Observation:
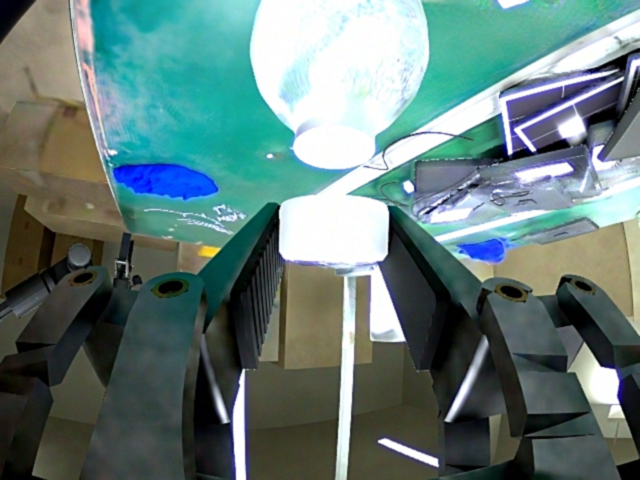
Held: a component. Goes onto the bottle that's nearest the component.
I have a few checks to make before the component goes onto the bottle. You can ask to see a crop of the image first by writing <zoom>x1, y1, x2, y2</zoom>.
<zoom>200, 80, 430, 310</zoom>
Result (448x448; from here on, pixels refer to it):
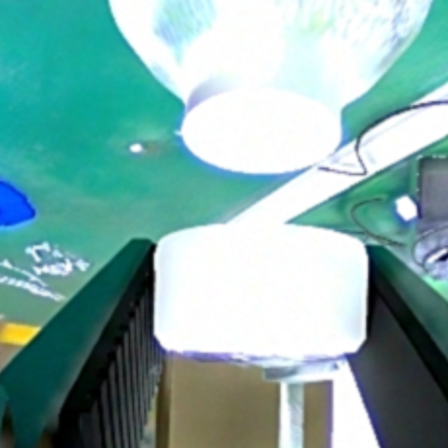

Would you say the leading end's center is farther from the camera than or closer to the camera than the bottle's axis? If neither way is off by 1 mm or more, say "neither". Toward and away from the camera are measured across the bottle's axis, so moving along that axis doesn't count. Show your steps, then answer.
Leading end at x=261, y=249, bottle at x=261, y=136
Gap along the axis ≈ 24.1 mm
Pushed straight on, it lands at x=263, y=129
Its miss has a component of 7.0 px closer to the camera
Scale that way ≈ 2.8 px/mm
Offset = 7.0 / 2.8 = 2.5 mm
So: closer

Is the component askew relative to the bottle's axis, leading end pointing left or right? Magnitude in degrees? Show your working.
Leading end at x=261, y=249
10 mm back along its center line: x=260, y=307
If it were straight, that would be at x=260, y=306
The difference has a component of 0.0 px left
At about 6.03 px/mm, that's 0.0 / 6.03 = 0.0 mm
Its rear end leans asin(0.0 / 10) = 0° that way
So: 0 degrees

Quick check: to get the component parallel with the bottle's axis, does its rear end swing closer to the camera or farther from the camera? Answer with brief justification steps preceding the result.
If it were straight, the component would be seen about 69° from end-on
It's seen about 78° from end-on
Its rear end leans 78 - 69 = 9° farther from the camera, so its leading end points closer to the camera
So: closer
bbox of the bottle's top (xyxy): [182, 89, 339, 172]
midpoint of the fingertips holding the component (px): x=257, y=295
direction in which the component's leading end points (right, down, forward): [0.03, -0.99, 0.11]
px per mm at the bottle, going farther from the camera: 2.7
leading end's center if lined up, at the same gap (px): x=259, y=254
